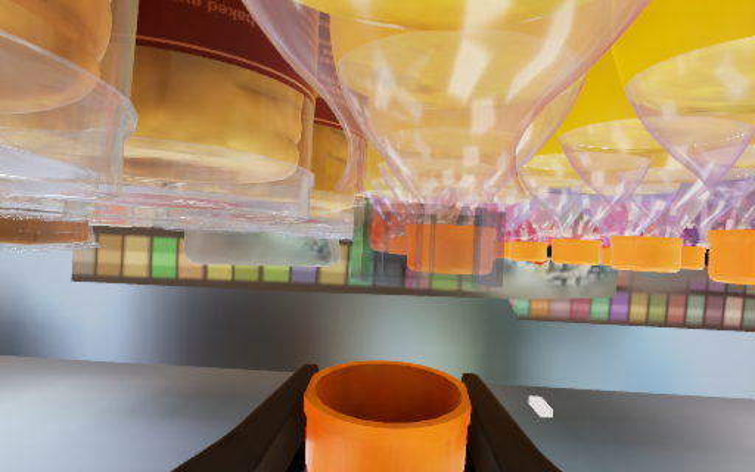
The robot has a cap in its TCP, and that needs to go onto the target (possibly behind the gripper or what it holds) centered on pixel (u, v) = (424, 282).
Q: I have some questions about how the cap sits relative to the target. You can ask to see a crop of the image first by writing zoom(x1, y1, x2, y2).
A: zoom(270, 162, 580, 472)
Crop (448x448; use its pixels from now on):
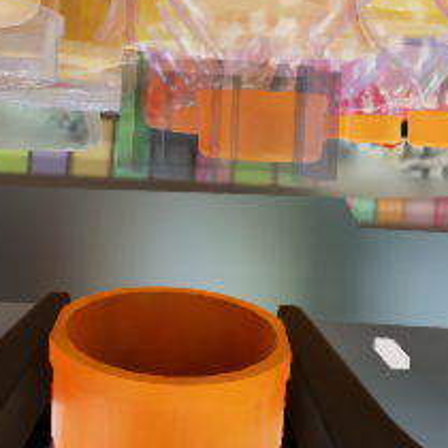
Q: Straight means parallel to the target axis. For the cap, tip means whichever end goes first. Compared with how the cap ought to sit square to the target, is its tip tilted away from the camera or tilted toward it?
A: Toward it
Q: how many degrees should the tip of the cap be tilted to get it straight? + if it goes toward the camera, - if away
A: -7.6°
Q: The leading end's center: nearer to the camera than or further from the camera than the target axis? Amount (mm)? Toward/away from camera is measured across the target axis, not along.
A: Can't tell exactly from this view: somewhere between 1.0 mm further and 16.0 mm further. I'd look again from closer, or from another side.
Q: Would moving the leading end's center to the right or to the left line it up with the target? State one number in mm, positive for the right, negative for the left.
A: 5.7
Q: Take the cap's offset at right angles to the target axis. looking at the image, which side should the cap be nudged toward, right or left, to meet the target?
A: right
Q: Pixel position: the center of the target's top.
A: (224, 174)
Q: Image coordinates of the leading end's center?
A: (171, 328)
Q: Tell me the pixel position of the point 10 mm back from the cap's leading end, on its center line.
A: (167, 400)
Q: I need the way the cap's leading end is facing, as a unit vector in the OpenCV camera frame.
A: [0.05, -0.99, -0.11]
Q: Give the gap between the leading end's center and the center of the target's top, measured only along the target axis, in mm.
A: 21.0 mm
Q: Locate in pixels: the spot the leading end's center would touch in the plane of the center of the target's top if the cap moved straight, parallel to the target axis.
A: (179, 167)
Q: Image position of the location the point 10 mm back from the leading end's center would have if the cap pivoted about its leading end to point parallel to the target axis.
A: (167, 405)
